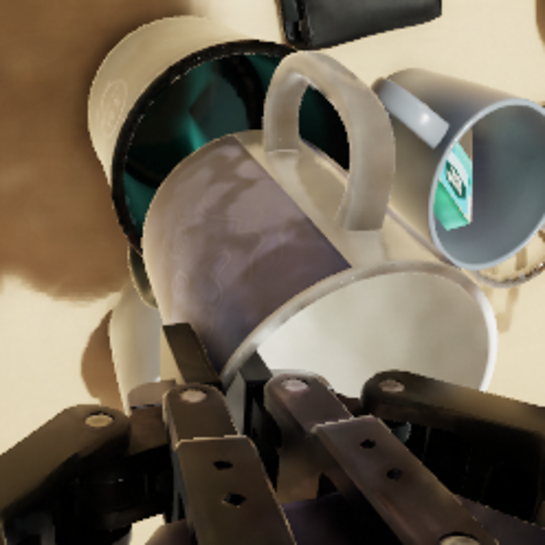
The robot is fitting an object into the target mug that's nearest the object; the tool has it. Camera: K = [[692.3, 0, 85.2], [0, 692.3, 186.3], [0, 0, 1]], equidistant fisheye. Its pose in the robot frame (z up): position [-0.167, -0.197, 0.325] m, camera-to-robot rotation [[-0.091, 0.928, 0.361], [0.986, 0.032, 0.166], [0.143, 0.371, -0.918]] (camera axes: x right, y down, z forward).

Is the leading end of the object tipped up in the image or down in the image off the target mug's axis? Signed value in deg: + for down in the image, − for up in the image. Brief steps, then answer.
Leading end at (248, 232)
50 mm back along its center line: (300, 310)
If it were straight, that would be at (309, 308)
The difference has a component of 1.6 px down in the image
At about 3.04 px/mm, that's 1.6 / 3.04 = 0.5 mm
Its back end leans asin(0.5 / 50) = 1° that way, so its leading end points up in the image
Answer: -1
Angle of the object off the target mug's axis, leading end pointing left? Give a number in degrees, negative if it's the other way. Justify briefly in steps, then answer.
Leading end at (248, 232)
50 mm back along its center line: (300, 310)
If it were straight, that would be at (309, 308)
The difference has a component of 8.0 px left
At about 3.17 px/mm, that's 8.0 / 3.17 = 2.5 mm
Its back end leans asin(2.5 / 50) = 3° that way, so its leading end points right
Answer: -3
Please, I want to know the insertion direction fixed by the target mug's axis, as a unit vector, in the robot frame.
[0.00, 0.00, -1.00]
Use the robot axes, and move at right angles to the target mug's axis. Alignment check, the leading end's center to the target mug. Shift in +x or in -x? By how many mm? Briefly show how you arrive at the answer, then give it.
Move right ≈ 9.8 mm, along [-0.09, 1.00, 0.00]
Move down in the image ≈ -8.5 mm, along [1.00, 0.09, 0.00]
x: 9.8 × -0.09 + -8.5 × 1.0 = -9.4 mm
Answer: 9.4 mm -x
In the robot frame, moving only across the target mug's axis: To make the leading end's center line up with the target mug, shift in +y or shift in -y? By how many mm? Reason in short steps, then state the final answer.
Move right ≈ 9.8 mm, along [-0.09, 1.00, 0.00]
Move down in the image ≈ -8.5 mm, along [1.00, 0.09, 0.00]
y: 9.8 × 1.0 + -8.5 × 0.09 = 9.0 mm
Answer: 9.0 mm +y
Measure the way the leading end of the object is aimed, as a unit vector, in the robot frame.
[-0.01, 0.05, -1.00]
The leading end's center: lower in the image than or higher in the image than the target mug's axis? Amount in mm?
8.5 mm lower
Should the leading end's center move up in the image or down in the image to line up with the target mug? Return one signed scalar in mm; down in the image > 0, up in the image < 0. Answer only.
-8.5
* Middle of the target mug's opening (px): (243, 173)
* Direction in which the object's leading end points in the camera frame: [-0.09, -0.38, 0.92]
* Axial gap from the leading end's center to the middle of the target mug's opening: 33.7 mm
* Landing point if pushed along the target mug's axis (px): (218, 195)
